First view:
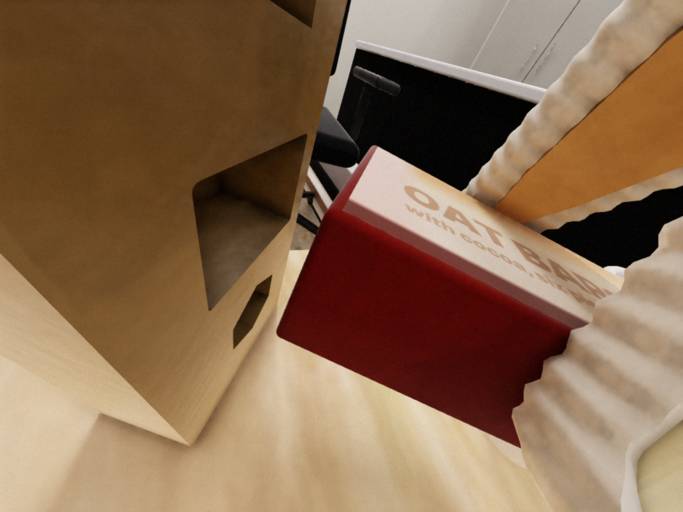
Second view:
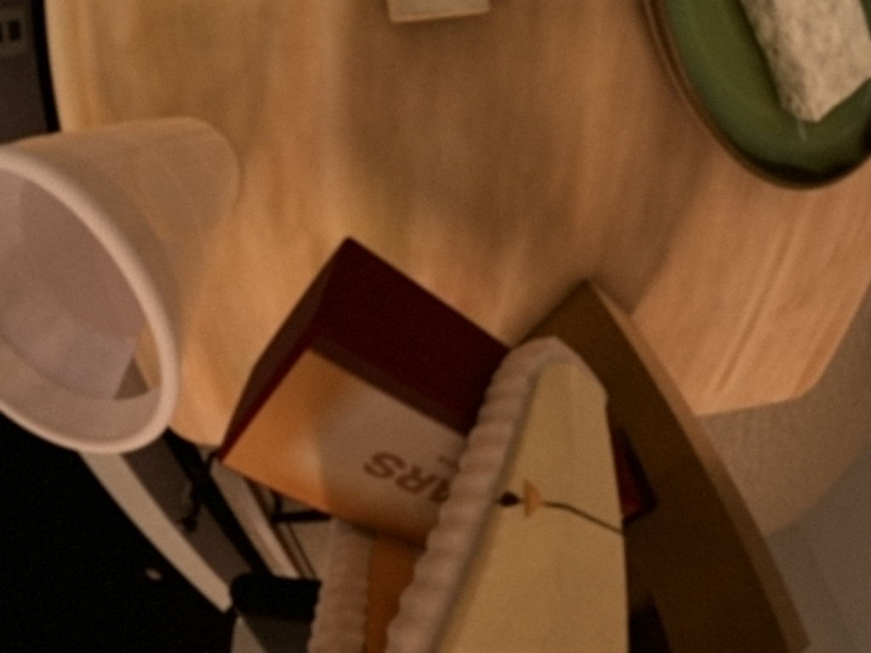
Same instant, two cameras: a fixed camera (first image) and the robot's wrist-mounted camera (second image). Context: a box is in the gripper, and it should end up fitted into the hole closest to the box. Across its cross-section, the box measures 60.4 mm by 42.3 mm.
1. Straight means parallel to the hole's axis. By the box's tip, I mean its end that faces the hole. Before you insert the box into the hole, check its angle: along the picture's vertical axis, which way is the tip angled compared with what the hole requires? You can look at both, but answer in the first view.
Up

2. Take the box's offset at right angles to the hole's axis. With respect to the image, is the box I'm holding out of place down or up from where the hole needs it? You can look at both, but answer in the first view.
up

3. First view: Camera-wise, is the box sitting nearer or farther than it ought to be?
nearer
